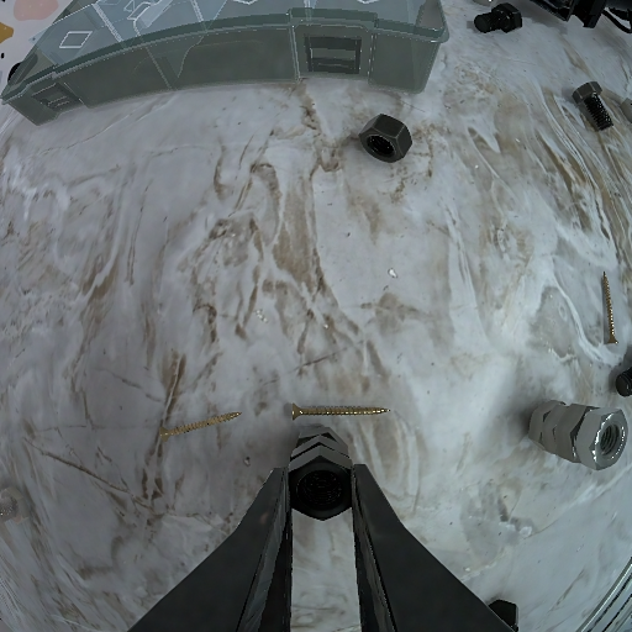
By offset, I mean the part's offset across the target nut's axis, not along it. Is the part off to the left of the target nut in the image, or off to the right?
It's off to the right.
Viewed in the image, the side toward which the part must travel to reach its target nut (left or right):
Left
